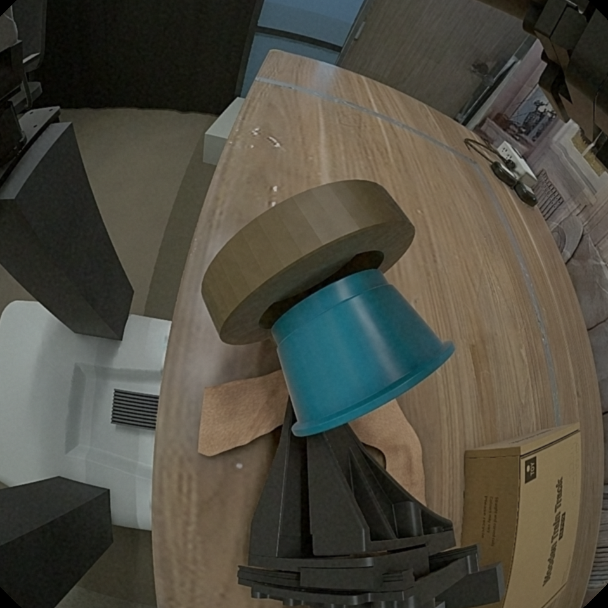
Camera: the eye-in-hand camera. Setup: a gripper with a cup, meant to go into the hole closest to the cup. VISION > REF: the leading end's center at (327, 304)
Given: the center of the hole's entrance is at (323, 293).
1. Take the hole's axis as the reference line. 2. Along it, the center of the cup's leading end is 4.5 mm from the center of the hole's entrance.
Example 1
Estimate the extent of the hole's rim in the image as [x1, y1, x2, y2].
[259, 250, 384, 328]
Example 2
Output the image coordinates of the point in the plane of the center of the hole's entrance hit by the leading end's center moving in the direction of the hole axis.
(322, 295)
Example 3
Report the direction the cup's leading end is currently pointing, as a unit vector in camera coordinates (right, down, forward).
[-0.45, -0.85, 0.26]
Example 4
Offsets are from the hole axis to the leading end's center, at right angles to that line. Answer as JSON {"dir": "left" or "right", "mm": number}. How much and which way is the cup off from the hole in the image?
{"dir": "left", "mm": 1}
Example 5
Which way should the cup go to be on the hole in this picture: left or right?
right
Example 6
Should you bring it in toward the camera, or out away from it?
In toward the camera
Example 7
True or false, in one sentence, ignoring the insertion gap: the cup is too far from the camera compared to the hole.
True, it is too far from the camera.
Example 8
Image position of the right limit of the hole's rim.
(383, 258)
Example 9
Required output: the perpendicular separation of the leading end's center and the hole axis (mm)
3 mm
